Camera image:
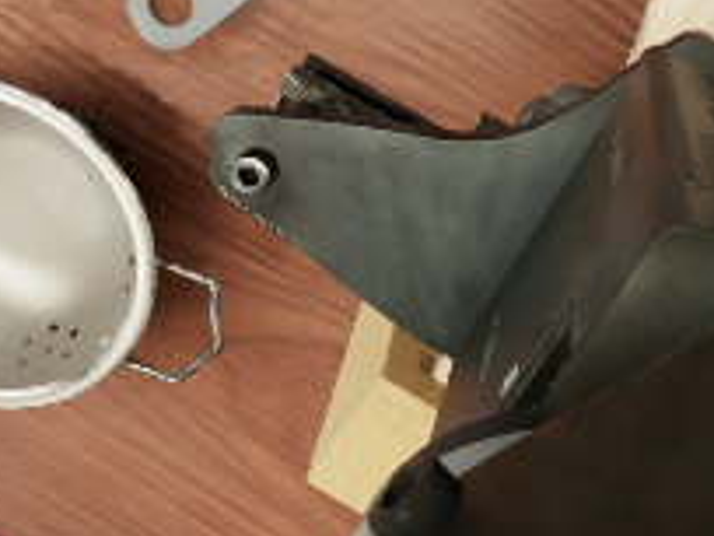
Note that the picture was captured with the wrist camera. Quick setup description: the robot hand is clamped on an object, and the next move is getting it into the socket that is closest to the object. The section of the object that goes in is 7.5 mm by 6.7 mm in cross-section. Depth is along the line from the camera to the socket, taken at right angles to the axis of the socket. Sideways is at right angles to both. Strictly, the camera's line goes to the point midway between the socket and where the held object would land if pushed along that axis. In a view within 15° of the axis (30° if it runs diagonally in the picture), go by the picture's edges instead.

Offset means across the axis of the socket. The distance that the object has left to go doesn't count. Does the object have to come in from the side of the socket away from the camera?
No
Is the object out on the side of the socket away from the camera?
No
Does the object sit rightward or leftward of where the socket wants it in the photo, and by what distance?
Rightward, 3 mm
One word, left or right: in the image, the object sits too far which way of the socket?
right
